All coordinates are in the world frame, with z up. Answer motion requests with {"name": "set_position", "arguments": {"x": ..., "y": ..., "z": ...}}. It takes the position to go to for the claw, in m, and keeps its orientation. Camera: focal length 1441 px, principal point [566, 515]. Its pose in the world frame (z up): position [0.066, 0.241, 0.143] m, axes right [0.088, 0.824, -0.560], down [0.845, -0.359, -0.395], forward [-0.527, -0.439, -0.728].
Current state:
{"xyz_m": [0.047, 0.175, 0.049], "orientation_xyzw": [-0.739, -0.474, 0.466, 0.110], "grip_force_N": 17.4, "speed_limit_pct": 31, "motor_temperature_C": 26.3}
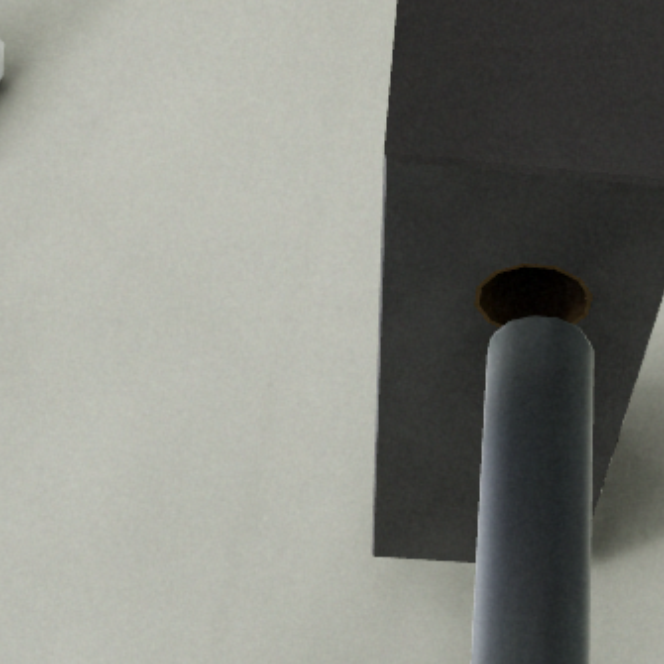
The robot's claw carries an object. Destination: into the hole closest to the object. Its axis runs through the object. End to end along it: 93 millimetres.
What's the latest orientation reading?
[-0.739, -0.474, 0.466, 0.110]
